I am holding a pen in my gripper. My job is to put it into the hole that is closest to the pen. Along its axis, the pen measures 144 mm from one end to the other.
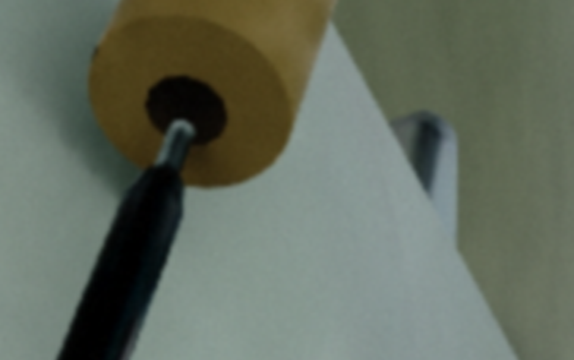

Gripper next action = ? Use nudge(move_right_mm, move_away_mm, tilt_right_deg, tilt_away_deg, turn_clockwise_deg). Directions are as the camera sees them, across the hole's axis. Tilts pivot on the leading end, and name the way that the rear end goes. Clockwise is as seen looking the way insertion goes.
nudge(-0.6, -1.7, -1, 1, 0)
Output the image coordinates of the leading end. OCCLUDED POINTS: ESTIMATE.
(182, 131)
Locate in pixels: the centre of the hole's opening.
(185, 112)
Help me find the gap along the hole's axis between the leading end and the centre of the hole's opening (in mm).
2
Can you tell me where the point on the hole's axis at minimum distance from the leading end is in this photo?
(181, 122)
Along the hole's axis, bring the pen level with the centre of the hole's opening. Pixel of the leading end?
(186, 121)
